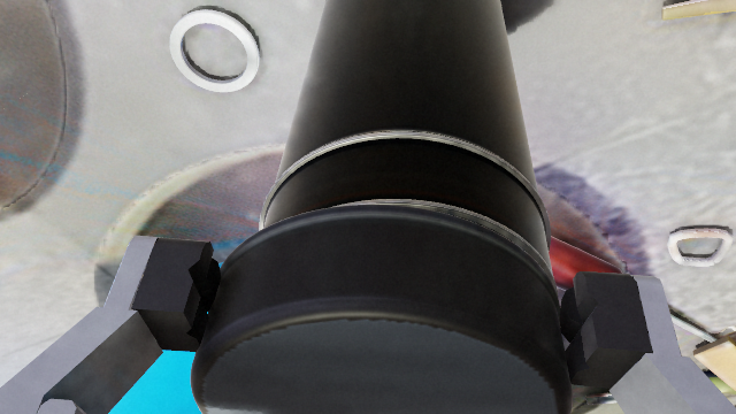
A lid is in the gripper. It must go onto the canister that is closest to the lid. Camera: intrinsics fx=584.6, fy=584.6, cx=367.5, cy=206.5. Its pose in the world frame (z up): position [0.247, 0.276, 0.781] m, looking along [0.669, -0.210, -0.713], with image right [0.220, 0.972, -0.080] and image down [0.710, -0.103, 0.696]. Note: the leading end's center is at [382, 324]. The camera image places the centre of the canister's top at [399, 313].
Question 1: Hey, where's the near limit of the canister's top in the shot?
[408, 202]
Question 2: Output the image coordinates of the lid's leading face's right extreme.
[555, 334]
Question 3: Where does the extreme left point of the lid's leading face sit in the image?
[214, 314]
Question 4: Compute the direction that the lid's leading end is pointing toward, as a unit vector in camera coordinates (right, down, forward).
[0.07, -0.71, 0.70]
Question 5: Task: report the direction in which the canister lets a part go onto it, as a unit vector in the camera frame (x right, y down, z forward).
[0.08, -0.70, 0.71]
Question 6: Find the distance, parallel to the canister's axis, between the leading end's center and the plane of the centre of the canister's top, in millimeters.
8.0 mm
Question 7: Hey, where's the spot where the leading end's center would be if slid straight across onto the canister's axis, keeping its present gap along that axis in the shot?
[398, 340]
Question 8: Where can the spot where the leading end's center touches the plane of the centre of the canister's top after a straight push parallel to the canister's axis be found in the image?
[384, 297]
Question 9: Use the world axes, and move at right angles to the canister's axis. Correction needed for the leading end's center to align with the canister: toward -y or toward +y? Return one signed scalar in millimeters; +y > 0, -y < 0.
2.4
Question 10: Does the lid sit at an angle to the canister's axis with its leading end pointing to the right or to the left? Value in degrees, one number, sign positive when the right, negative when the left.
-1
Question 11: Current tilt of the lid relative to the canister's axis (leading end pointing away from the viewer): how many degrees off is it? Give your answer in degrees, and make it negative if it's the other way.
-1
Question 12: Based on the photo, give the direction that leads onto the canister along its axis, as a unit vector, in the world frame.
[0.00, 0.00, -1.00]
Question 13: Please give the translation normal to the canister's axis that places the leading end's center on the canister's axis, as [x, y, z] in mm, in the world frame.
[7.0, 2.4, 0.0]
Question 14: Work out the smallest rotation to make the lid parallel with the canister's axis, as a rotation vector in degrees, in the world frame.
[1, -1, 0]
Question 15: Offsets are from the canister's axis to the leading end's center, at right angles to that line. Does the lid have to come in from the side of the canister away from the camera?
No
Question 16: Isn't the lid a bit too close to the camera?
Yes
